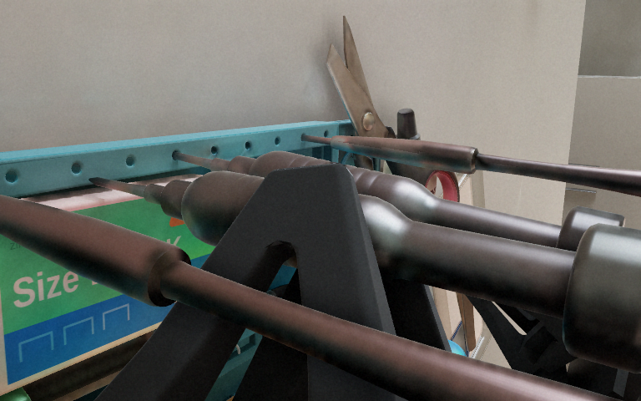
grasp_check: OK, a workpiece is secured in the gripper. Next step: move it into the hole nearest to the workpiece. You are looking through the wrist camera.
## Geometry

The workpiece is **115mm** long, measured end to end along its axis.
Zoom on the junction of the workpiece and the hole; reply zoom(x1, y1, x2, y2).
zoom(40, 110, 170, 240)
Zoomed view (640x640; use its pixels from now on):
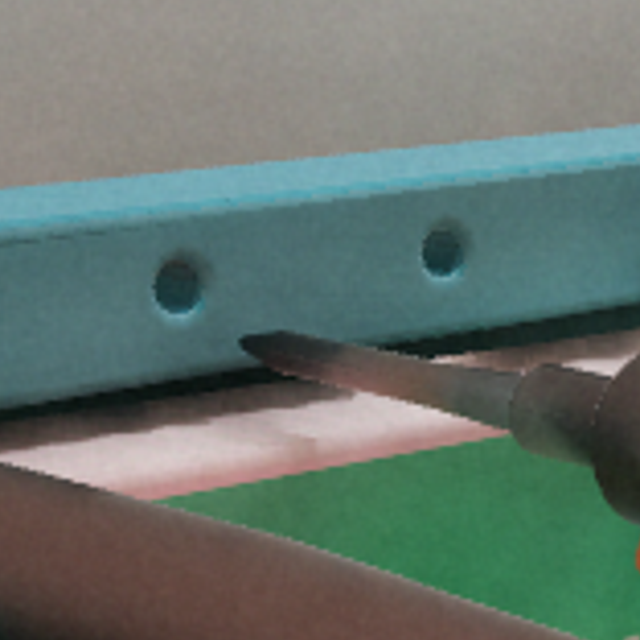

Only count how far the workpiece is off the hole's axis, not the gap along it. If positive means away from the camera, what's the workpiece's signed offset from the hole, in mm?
+3 mm

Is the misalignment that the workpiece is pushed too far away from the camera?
Yes

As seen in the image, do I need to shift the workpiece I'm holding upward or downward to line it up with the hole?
upward

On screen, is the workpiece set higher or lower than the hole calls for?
lower

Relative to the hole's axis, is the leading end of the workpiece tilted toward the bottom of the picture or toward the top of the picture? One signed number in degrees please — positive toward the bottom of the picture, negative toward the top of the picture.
-1

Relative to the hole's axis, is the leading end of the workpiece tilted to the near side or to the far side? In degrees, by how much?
0 deg
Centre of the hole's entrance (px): (182, 287)
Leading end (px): (244, 342)
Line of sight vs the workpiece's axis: 36 deg
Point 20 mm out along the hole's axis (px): (470, 337)
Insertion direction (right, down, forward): [-0.84, -0.13, 0.53]
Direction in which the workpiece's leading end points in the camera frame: [-0.83, -0.16, 0.53]
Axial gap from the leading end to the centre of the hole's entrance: 1 mm
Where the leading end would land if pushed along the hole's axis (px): (227, 339)
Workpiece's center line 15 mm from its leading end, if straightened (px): (457, 381)
